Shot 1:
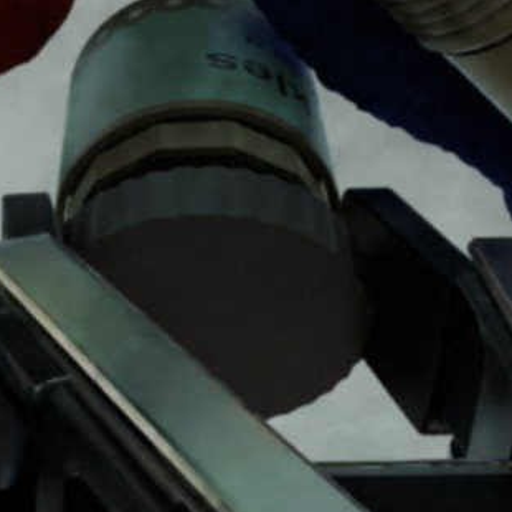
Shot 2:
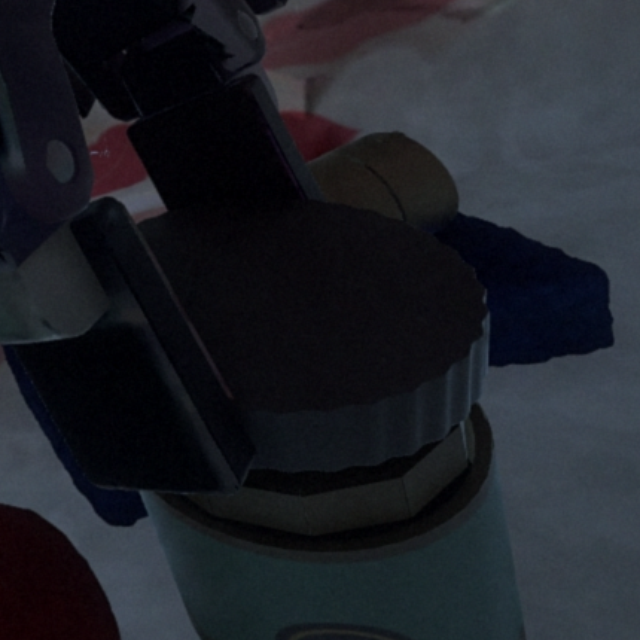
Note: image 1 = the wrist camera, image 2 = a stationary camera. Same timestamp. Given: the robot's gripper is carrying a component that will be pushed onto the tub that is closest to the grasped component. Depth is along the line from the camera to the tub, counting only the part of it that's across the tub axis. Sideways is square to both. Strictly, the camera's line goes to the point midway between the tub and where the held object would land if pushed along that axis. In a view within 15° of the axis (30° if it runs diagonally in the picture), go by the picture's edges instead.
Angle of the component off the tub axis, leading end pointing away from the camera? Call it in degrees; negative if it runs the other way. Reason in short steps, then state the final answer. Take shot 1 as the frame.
If it were straight, the component would be seen about 41° from end-on
It's seen about 47° from end-on
Its rear end leans 47 - 41 = 6° away from the camera, so its leading end points towards the camera
Answer: -6

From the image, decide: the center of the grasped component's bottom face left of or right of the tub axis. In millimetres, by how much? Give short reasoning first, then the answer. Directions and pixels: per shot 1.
Leading end at (198, 284), tub at (195, 256)
Gap along the axis ≈ 7.7 mm
Pushed straight on, it lands at (197, 253)
Its miss has a component of 2.1 px right
Scale that way ≈ 6.36 px/mm
Offset = 2.1 / 6.36 = 0.3 mm
Answer: Right, 0.3 mm

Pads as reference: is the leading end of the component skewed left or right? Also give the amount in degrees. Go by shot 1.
Right, 9°

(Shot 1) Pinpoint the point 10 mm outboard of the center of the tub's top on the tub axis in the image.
(196, 297)

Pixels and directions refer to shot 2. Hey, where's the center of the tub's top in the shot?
(268, 378)

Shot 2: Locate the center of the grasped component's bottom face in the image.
(252, 337)

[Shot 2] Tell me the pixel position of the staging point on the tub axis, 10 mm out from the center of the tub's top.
(253, 326)

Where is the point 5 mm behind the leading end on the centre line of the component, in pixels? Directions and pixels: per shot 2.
(249, 310)

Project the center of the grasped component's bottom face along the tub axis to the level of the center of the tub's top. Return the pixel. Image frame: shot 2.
(264, 376)
